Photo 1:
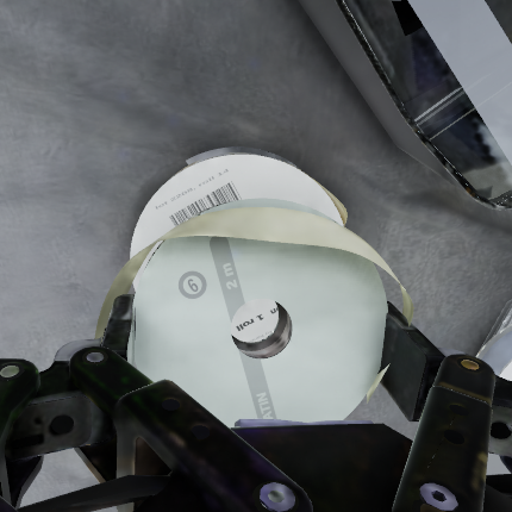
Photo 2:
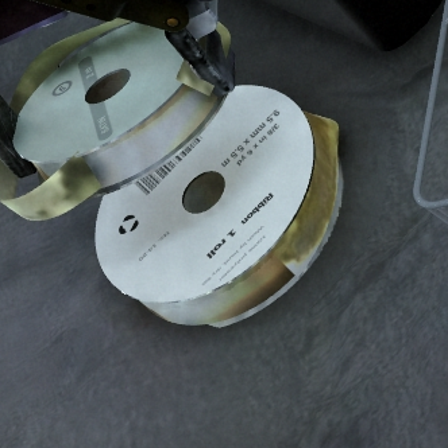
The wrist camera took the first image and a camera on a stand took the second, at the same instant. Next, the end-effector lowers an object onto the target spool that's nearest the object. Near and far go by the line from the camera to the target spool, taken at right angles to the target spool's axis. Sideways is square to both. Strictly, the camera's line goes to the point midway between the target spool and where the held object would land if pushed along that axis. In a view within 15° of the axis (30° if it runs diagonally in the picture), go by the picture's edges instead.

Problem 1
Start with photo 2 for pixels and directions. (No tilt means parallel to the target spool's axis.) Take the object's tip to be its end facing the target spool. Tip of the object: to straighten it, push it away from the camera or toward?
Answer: Away
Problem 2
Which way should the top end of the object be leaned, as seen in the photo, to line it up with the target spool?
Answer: Left
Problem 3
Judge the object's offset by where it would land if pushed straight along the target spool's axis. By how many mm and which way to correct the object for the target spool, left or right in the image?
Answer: 0.9 mm right
